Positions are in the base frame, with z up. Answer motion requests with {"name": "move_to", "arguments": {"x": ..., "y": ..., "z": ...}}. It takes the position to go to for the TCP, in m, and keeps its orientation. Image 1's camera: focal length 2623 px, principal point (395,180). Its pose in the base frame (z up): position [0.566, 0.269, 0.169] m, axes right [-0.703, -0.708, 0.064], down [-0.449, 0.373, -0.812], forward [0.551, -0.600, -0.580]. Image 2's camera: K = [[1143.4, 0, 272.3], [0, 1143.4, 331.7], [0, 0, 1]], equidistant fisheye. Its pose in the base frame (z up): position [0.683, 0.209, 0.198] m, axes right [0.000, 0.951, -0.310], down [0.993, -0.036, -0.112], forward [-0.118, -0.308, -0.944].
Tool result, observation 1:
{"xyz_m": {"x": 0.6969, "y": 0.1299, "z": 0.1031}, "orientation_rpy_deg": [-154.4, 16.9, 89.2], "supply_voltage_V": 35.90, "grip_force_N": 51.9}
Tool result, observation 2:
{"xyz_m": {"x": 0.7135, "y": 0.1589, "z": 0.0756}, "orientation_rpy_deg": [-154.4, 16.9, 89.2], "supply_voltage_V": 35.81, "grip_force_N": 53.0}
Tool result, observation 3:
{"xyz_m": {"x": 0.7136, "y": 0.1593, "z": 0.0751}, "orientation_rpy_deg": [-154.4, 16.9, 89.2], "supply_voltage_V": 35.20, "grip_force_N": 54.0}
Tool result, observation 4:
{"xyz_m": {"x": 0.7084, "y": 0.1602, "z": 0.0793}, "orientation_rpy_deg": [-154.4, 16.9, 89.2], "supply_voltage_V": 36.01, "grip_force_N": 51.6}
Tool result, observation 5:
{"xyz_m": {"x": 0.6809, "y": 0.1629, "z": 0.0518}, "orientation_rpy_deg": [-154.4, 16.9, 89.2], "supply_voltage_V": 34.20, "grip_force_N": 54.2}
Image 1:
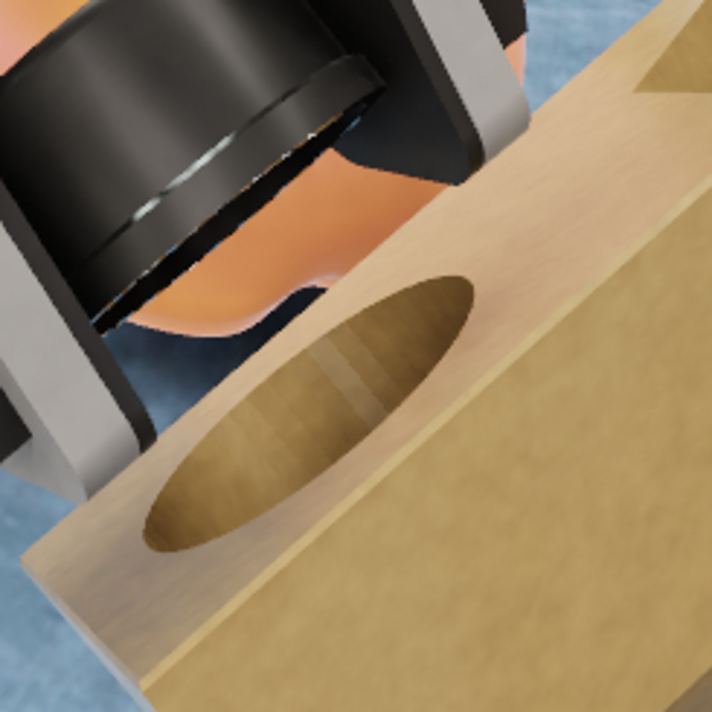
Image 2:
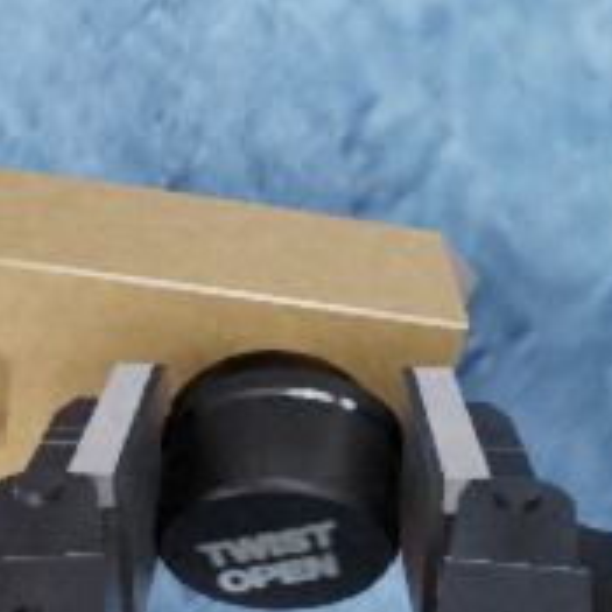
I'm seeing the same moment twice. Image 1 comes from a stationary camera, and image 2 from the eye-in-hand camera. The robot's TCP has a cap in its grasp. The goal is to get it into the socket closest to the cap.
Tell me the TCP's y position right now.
0.1629
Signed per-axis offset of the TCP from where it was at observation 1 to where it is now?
{"x": -0.0160, "y": 0.0330, "z": -0.0513}
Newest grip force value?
54.2 N
